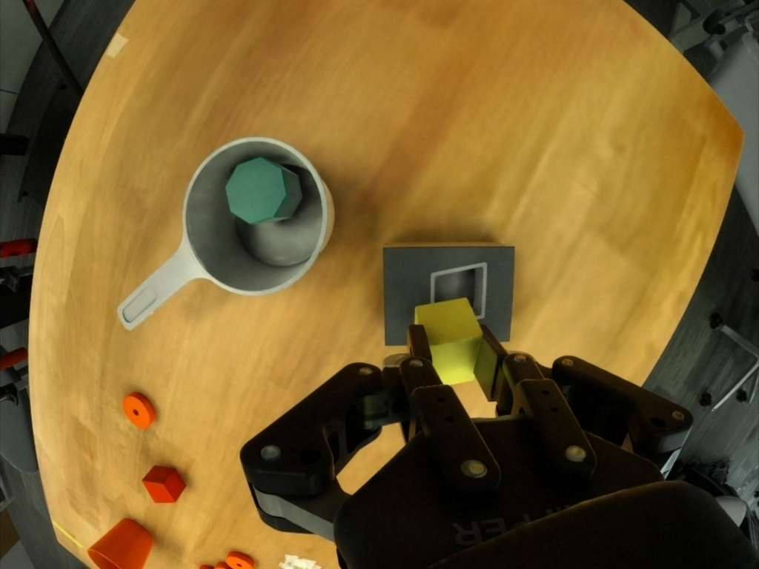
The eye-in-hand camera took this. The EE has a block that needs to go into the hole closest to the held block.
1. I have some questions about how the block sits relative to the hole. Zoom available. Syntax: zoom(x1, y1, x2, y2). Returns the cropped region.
zoom(360, 220, 540, 400)
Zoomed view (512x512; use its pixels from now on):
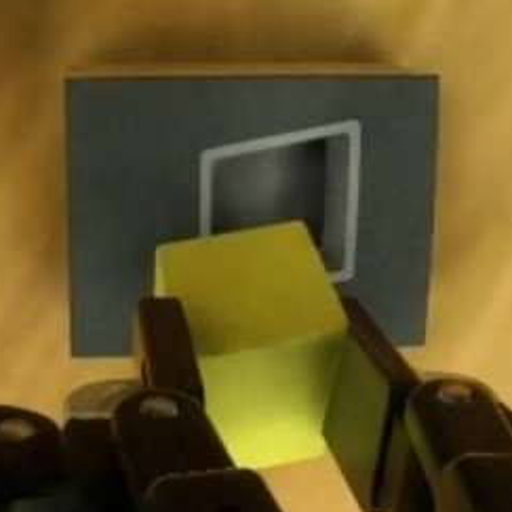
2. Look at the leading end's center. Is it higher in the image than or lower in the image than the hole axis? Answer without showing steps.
lower
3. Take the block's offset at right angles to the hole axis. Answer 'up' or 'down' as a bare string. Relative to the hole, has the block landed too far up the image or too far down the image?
down
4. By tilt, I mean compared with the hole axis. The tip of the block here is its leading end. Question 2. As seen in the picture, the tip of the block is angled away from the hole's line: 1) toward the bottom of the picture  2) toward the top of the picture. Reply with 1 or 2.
2
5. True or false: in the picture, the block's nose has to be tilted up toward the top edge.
False
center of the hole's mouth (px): (279, 215)
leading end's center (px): (225, 291)
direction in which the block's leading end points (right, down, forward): [0.00, -0.51, 0.86]
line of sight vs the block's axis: 38°
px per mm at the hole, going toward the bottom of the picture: 4.7
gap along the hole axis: 20 mm
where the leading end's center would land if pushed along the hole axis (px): (212, 263)
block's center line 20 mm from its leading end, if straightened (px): (240, 325)
